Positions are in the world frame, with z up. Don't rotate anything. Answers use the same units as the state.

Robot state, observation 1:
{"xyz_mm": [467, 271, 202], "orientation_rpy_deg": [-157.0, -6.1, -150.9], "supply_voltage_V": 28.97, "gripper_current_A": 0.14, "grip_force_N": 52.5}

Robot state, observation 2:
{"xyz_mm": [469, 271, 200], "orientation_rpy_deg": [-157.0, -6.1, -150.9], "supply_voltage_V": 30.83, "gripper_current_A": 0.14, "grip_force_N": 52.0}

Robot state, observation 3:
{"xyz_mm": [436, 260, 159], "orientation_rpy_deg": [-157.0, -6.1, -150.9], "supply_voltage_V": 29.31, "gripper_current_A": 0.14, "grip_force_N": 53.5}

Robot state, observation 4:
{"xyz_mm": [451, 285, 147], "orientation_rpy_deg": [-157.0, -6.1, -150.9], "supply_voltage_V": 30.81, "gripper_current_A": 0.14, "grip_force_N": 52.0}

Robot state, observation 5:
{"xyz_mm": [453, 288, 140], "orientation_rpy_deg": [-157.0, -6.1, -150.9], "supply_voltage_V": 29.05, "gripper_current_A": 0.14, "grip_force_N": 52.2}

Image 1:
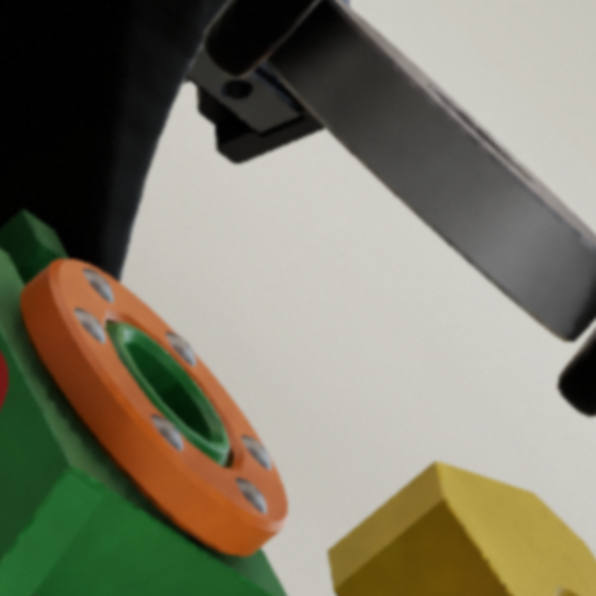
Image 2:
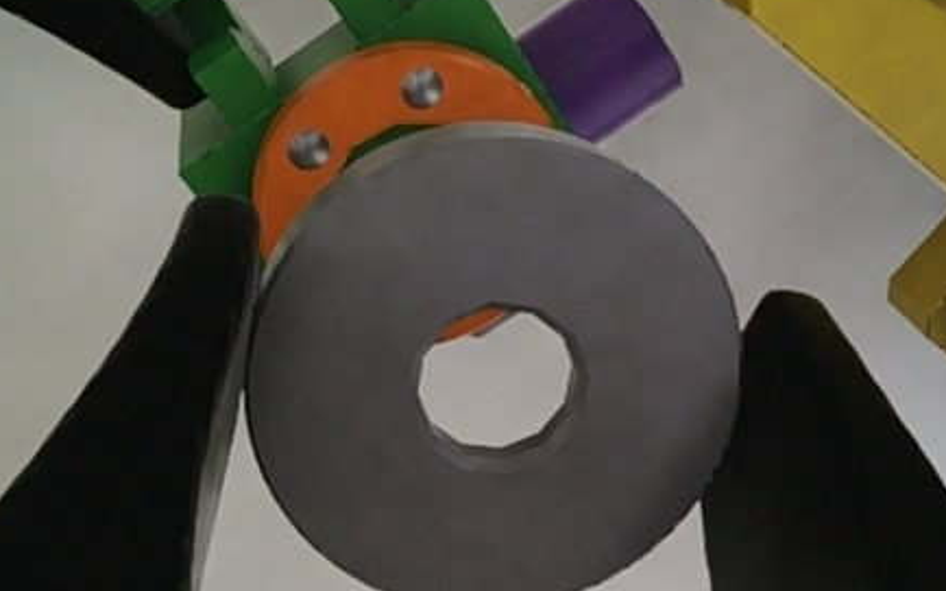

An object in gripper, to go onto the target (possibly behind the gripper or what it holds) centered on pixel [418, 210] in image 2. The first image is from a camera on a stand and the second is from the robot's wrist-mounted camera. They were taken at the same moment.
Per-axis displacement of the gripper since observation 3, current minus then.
[17, 28, -19]
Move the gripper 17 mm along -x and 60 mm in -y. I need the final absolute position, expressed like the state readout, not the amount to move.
[436, 228, 140]
